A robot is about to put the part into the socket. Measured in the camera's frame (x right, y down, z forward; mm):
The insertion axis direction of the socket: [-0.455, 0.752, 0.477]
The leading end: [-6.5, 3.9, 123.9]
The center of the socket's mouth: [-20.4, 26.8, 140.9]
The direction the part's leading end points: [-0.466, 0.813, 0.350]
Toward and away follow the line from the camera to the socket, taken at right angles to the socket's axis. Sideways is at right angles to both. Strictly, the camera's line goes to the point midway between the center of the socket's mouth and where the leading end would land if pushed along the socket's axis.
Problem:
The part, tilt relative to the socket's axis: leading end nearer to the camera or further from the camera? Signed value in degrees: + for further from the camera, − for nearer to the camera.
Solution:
-8

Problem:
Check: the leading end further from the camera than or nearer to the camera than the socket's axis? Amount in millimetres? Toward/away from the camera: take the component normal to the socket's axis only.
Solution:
Nearer, 2.2 mm

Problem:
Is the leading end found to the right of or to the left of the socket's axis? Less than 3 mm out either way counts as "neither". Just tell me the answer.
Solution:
neither
